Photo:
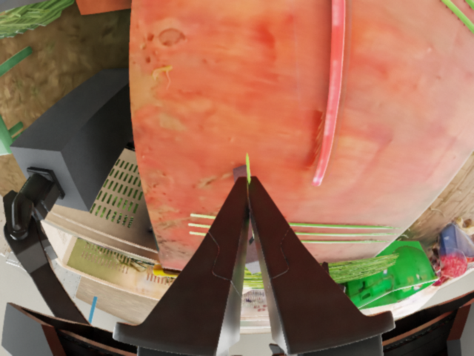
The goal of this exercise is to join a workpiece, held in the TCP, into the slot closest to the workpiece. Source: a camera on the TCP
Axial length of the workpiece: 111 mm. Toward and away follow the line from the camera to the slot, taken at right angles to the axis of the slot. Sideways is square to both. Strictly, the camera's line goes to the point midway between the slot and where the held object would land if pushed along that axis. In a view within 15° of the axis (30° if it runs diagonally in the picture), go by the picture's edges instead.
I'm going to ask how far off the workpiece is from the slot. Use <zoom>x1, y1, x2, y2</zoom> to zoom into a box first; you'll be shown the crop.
<zoom>210, 180, 310, 280</zoom>
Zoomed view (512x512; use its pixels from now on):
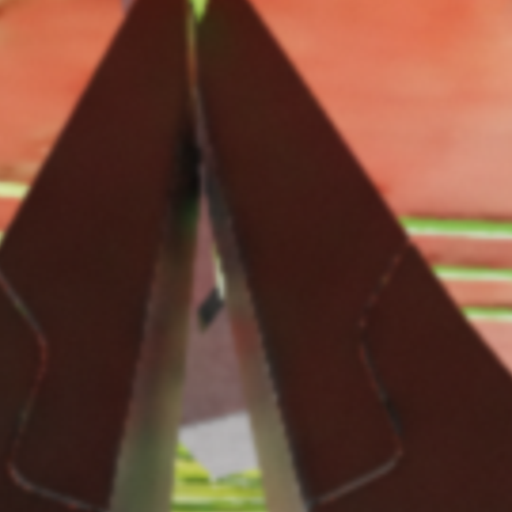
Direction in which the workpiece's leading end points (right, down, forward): [0.09, 0.51, 0.85]
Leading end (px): [222, 294]
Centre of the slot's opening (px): [210, 307]
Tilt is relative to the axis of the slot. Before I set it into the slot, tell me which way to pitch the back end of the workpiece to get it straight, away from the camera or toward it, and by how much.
Away from the camera by 20°
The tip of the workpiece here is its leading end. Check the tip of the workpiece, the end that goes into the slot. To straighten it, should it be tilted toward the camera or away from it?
Toward the camera
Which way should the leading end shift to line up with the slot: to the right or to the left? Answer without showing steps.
Left
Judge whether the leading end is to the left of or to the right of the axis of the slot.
Right
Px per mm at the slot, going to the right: 6.1
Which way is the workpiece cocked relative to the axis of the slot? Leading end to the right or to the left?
Left
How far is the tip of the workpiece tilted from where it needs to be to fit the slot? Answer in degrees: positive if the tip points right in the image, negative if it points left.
-7°
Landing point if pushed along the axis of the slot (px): [227, 301]
